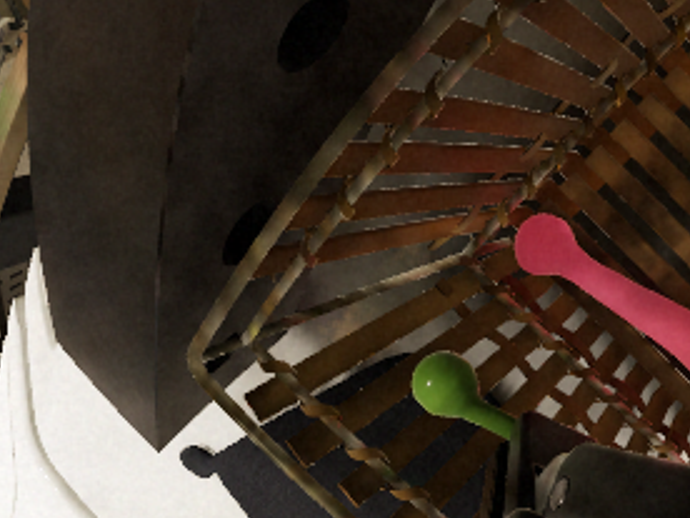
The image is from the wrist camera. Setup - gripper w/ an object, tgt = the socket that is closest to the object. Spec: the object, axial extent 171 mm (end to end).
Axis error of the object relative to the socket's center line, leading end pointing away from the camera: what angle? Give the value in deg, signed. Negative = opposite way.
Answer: -3
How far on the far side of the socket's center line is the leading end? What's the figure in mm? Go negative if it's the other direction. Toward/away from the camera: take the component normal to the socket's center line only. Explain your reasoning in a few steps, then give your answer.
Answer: Leading end at (419, 363), socket at (249, 233)
Gap along the axis ≈ 54.5 mm
Pushed straight in, it lands at (250, 219)
Its miss has a component of 7.5 px closer to the camera
Scale that way ≈ 1.56 px/mm
Offset = 7.5 / 1.56 = 4.8 mm
Answer: -4.8
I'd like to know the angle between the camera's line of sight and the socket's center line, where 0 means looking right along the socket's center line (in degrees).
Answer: 67°
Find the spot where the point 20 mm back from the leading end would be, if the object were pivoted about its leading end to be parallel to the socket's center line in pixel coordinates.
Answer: (487, 416)
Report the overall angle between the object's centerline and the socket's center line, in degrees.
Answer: 3°
